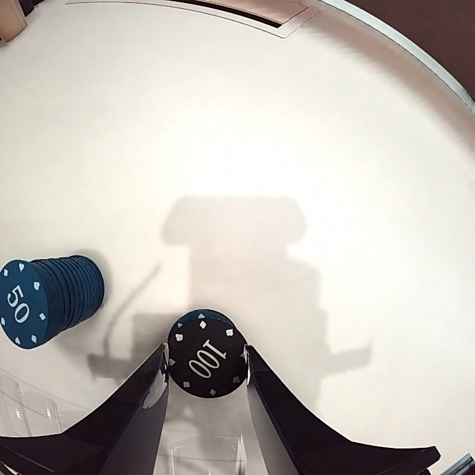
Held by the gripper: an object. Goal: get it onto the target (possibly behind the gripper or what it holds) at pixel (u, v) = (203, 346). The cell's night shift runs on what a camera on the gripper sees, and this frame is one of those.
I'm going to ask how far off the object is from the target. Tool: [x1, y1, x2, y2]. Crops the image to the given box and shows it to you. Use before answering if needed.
[160, 270, 300, 410]
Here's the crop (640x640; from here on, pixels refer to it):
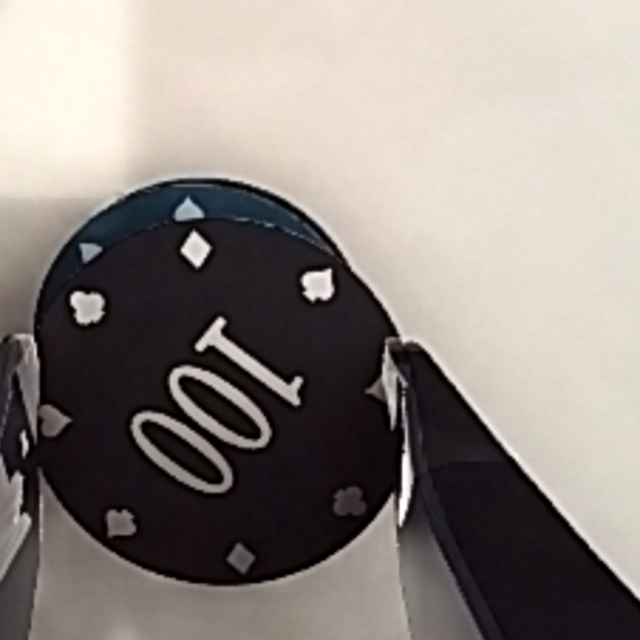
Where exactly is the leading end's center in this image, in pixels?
x=219, y=402
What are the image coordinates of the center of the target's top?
x=197, y=347
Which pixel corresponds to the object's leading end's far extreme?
x=183, y=571
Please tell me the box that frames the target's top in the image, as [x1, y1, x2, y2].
[33, 186, 365, 495]
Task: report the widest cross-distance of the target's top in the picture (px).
334 px
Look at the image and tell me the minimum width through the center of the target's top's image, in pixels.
305 px
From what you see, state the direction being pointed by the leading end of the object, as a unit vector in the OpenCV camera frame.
[-0.06, 0.29, 0.95]
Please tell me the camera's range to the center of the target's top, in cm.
12.9 cm
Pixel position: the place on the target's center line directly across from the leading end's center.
x=184, y=396
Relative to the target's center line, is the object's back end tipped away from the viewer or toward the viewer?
toward
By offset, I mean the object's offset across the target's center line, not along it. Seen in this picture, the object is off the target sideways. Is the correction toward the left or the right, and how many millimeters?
Toward the left, 3.5 mm
